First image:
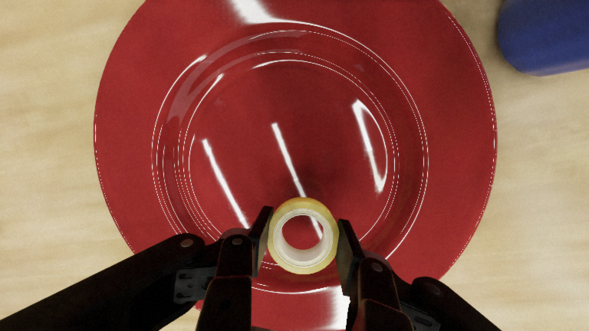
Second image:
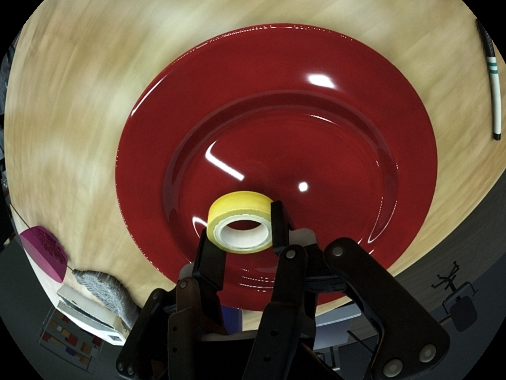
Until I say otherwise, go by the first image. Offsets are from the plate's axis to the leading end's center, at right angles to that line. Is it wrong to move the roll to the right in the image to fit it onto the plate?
Yes

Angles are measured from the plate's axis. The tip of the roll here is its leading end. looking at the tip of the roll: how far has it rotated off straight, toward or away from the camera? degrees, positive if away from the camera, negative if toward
+11°

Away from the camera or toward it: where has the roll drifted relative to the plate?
Away from it
